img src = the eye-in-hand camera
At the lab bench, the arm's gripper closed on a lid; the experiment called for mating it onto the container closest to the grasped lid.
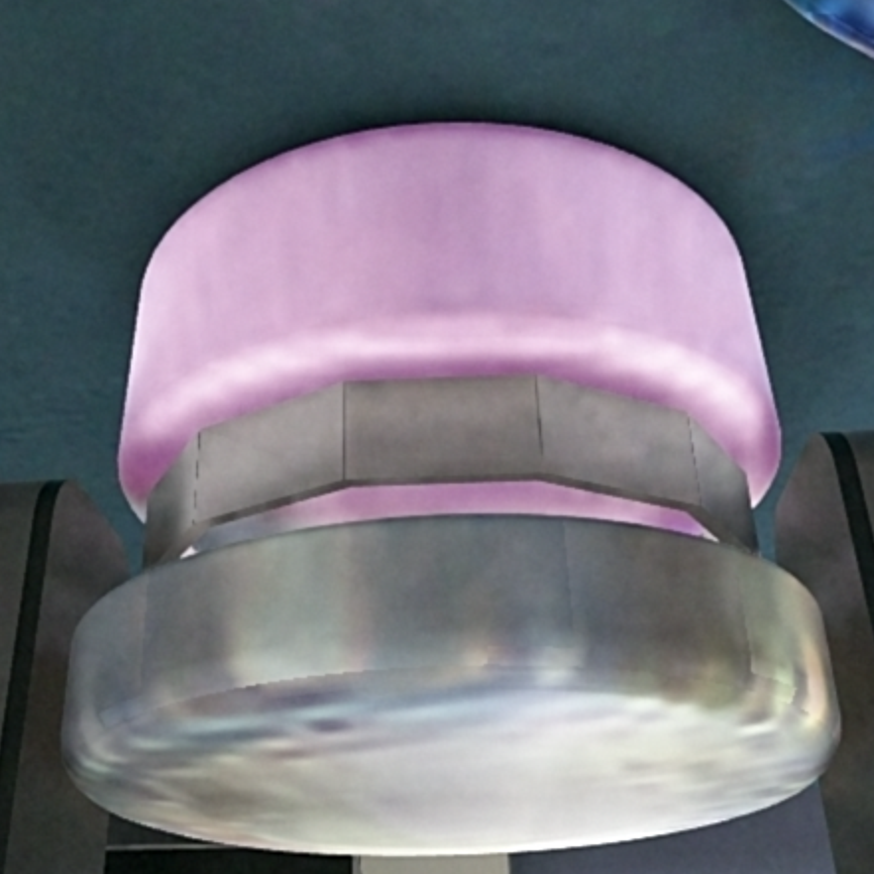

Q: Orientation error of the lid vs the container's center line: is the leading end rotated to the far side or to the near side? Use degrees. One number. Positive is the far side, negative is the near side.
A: 1

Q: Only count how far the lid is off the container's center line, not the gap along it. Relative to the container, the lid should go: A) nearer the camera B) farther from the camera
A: B

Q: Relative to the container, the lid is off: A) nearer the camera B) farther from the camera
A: A

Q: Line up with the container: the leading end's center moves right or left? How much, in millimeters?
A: 0 mm

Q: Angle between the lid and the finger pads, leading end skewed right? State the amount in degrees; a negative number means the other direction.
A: 0
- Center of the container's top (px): [447, 598]
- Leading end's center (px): [444, 660]
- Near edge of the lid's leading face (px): [437, 509]
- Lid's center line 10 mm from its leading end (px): [450, 784]
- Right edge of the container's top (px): [751, 589]
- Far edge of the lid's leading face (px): [448, 748]
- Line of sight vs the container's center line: 71 degrees
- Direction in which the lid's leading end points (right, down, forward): [-0.02, -0.87, 0.49]
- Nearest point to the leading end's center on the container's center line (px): [451, 679]
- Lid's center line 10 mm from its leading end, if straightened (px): [449, 785]
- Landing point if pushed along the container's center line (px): [441, 575]
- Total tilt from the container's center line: 1 degree
